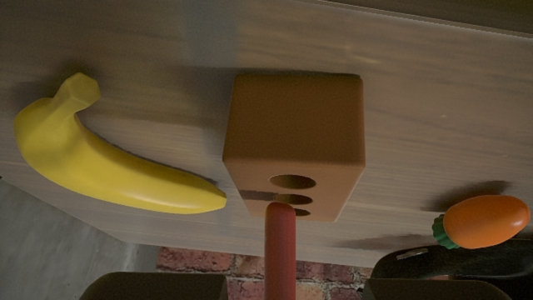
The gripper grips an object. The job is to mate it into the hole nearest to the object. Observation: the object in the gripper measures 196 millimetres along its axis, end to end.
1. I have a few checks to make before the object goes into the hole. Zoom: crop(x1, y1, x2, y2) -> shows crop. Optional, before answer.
crop(180, 110, 370, 300)
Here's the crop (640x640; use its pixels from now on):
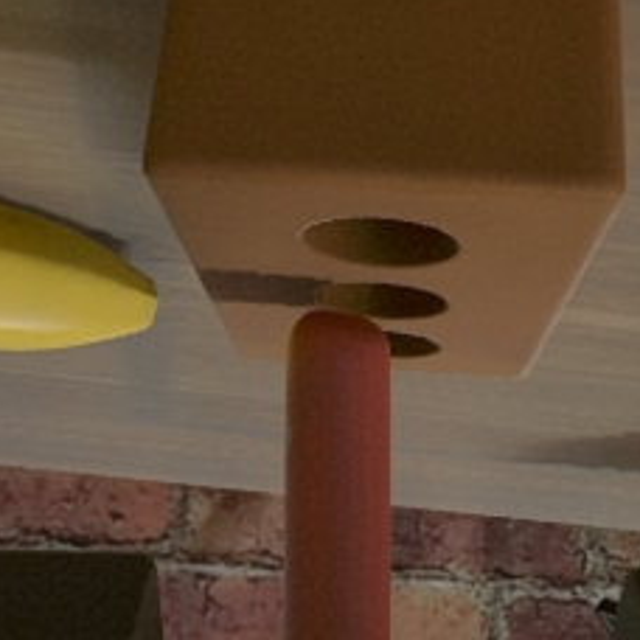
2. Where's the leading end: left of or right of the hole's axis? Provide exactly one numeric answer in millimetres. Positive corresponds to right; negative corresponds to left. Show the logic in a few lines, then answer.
Leading end at (338, 314), hole at (379, 301)
Gap along the axis ≈ 3.2 mm
Pushed straight in, it lands at (339, 293)
Its miss has a component of 40.6 px left
Scale that way ≈ 6.77 px/mm
Offset = 40.6 / 6.77 = 6.0 mm
So: -6.0
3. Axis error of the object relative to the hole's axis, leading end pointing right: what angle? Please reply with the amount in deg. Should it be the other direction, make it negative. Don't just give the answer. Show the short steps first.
Leading end at (338, 314)
30 mm back along its center line: (319, 529)
If it were straight, that would be at (322, 530)
The difference has a component of 2.3 px left
At about 7.4 px/mm, that's 2.3 / 7.4 = 0.3 mm
Its rear end leans asin(0.3 / 30) = 1° that way, so its leading end points right
So: 1
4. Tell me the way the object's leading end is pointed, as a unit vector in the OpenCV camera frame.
[0.10, -0.90, 0.43]
